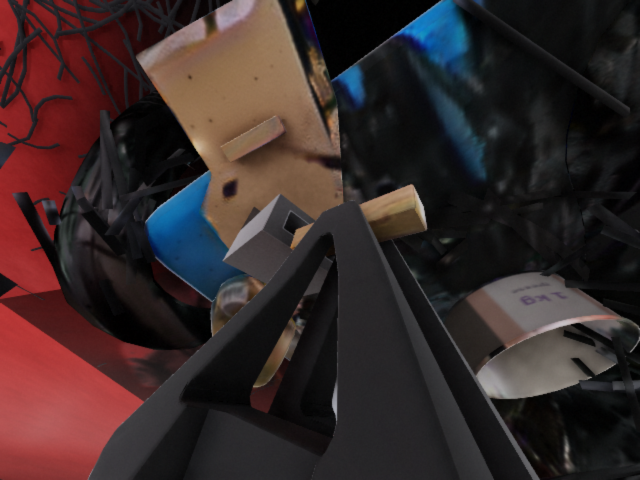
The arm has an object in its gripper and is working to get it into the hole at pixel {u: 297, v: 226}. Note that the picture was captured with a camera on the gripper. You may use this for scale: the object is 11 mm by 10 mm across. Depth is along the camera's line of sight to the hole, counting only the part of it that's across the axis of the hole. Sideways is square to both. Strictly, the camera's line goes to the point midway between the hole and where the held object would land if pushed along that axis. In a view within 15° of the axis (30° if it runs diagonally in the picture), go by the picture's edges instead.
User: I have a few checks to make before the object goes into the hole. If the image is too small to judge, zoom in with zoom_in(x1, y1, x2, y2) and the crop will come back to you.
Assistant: zoom_in(230, 140, 390, 300)
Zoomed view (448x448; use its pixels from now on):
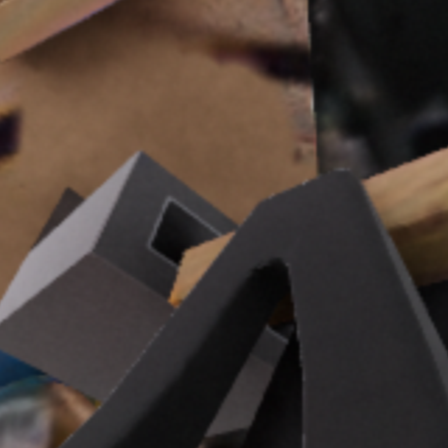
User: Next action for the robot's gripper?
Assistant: Tilt the object's back end 8° up in the image and 7° closer to the camera, pivoting on its leading end. Shift the object 8.3 mm up in the image and 9.1 mm farther from the camera. Then slide it straight in.
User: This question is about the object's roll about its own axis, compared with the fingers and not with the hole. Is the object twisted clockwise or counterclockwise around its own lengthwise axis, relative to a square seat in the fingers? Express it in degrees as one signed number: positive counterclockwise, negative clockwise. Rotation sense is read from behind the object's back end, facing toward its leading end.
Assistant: -2
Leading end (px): [199, 295]
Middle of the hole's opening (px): [188, 241]
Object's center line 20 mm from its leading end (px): [308, 259]
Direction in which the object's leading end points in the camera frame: [-0.78, 0.25, 0.58]
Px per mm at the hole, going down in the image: 5.9
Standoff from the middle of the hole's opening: 5.7 mm
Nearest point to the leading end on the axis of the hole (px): [208, 228]
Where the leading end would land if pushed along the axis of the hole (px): [178, 306]
